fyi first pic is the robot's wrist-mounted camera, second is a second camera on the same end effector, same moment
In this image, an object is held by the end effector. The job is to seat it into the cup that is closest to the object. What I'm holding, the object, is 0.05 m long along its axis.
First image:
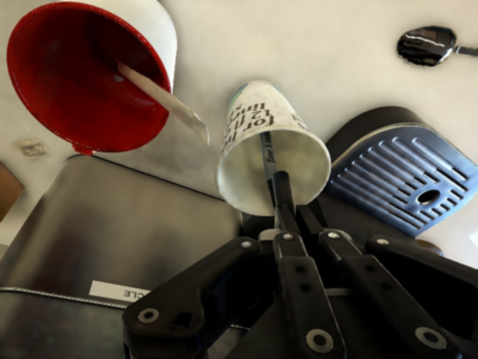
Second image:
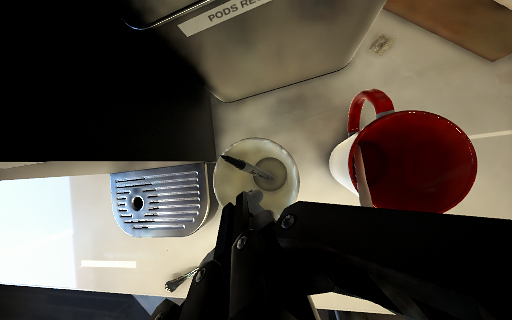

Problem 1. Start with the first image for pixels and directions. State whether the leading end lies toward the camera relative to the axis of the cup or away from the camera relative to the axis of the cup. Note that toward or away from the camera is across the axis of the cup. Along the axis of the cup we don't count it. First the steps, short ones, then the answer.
The first image: leading end at (280, 177), cup at (272, 177)
The second image: leading end at (256, 196), cup at (253, 181)
Let g be the gap along the axis, d the offset away from the first image's camera, and s the offset to the right in the first image
s ≈ 5.6 mm
In the first image it looks 0.9 mm out along the axis: 0.67 g + 0.75 d - 0.01 s = 0.9
In the second image it looks 13.2 mm across the axis (down is positive): -0.89 d + 0.47 s = 13.2
Solving: g = 14.7 mm, d = -11.9 mm
=> Toward
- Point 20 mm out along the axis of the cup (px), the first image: (277, 195)
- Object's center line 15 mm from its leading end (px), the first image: (283, 192)
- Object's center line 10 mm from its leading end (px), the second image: (254, 198)
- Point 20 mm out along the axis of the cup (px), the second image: (247, 184)
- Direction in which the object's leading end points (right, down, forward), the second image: [0.20, 0.06, 0.98]
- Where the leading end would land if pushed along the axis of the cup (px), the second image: (260, 193)
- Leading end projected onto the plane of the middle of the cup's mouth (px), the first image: (277, 164)

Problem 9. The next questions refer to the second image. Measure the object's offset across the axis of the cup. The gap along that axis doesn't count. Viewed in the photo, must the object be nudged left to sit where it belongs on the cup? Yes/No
Yes

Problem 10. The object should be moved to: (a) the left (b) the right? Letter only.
a
